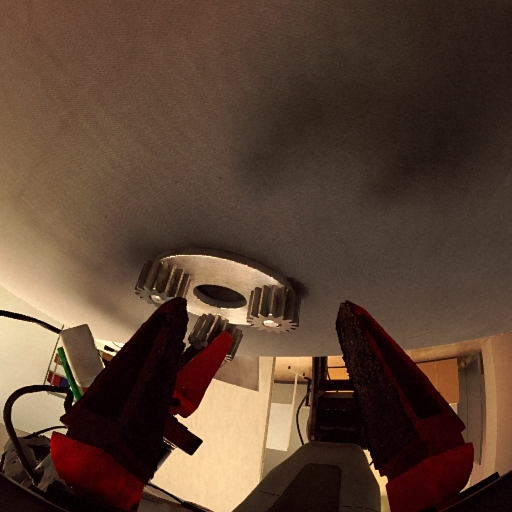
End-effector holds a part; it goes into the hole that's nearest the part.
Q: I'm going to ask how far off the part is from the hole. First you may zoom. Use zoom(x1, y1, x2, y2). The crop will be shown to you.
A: zoom(170, 230, 300, 360)
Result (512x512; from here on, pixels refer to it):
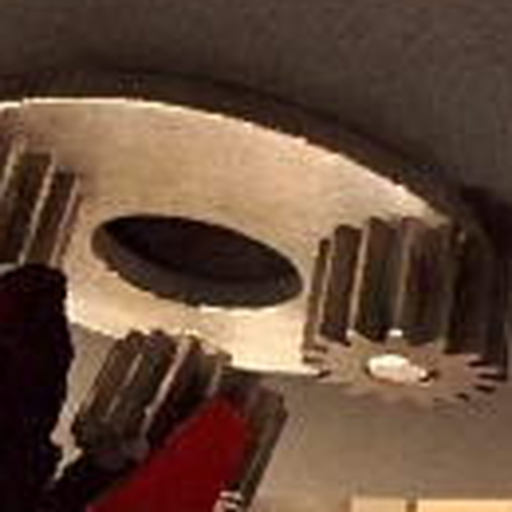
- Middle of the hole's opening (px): (195, 267)
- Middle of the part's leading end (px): (202, 379)
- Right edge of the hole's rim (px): (300, 292)
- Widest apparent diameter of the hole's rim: 215 px
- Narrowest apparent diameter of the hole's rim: 85 px
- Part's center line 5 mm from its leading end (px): (193, 397)
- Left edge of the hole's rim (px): (90, 242)
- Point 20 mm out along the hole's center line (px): (176, 346)
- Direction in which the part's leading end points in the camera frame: [0.34, -0.71, 0.62]
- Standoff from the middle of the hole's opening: 26 mm
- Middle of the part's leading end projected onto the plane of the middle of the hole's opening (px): (224, 277)
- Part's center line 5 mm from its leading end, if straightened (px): (197, 400)
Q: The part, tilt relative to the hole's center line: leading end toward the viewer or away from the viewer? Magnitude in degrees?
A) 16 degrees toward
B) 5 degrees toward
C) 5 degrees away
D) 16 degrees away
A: C
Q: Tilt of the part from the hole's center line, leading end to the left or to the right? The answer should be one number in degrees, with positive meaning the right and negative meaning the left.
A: 12
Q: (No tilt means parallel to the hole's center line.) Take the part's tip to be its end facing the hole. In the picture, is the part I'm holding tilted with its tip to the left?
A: No
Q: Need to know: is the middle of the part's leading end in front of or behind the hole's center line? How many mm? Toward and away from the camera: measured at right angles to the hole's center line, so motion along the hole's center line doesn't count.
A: Can't tell exactly from this view: somewhere between 4 mm in front and 6 mm behind. I'd look again from closer, or from another side.
